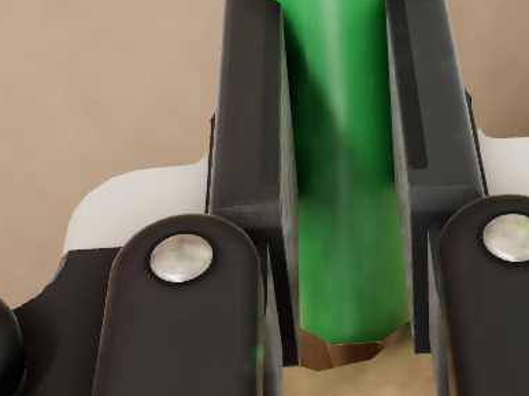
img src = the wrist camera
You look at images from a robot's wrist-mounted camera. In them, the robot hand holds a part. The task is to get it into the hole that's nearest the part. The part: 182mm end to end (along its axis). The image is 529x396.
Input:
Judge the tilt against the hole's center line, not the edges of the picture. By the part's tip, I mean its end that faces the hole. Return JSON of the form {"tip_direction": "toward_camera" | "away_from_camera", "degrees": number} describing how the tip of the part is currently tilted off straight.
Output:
{"tip_direction": "away_from_camera", "degrees": 8}

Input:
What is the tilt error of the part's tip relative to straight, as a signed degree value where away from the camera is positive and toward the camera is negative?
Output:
+8°

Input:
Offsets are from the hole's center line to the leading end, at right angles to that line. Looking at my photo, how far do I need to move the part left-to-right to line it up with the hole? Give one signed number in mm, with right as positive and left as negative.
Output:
-2 mm

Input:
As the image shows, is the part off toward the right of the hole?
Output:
Yes

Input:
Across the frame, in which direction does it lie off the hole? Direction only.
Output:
right

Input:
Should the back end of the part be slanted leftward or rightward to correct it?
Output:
It should be slanted leftward.

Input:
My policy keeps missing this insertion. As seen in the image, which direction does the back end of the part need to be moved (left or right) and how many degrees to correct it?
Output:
Left, 9 degrees
